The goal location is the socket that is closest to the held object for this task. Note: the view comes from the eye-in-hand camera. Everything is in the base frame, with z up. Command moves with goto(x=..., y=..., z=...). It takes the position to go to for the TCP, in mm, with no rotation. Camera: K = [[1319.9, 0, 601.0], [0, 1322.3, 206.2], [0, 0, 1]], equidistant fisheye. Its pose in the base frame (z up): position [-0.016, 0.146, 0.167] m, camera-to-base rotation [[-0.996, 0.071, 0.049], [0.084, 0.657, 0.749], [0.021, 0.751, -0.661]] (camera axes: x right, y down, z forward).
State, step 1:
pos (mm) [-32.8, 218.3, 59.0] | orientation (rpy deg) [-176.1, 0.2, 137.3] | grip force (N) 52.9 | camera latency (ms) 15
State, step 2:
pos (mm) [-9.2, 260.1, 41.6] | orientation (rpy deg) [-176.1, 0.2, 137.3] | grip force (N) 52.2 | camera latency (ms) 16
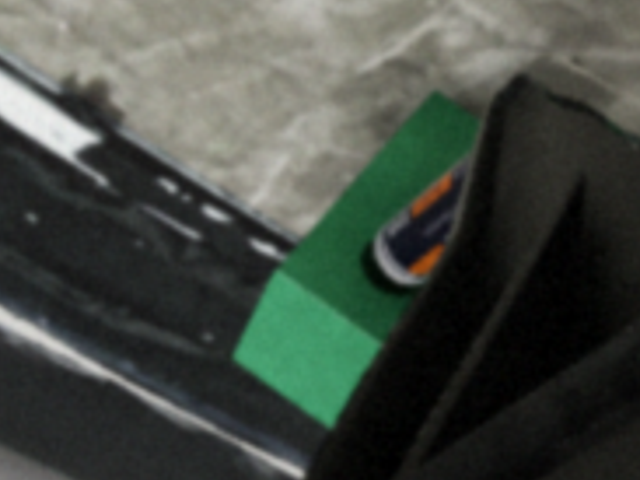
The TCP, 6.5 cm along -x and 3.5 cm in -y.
goto(x=-74.2, y=225.1, z=41.6)
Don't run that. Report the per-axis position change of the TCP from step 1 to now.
[23.6, 41.8, -17.4]
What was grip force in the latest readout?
52.2 N
